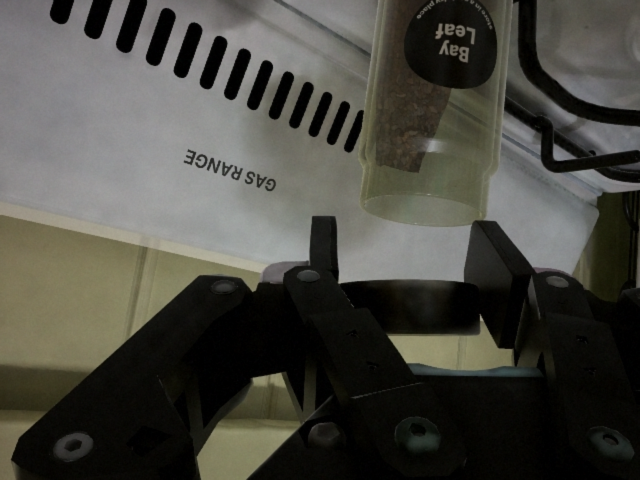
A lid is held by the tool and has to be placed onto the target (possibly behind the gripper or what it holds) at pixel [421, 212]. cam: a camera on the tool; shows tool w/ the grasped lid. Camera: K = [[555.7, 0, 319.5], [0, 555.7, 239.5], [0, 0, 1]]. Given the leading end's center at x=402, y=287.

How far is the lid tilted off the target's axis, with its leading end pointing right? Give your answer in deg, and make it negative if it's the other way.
-7
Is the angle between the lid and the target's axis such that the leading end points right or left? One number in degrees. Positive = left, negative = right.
7
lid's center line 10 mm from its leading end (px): x=402, y=321
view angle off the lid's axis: 84 deg
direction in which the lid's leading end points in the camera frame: [0.01, -0.98, 0.18]
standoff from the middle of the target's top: 23.1 mm
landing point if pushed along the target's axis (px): x=410, y=211
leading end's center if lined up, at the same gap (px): x=413, y=288
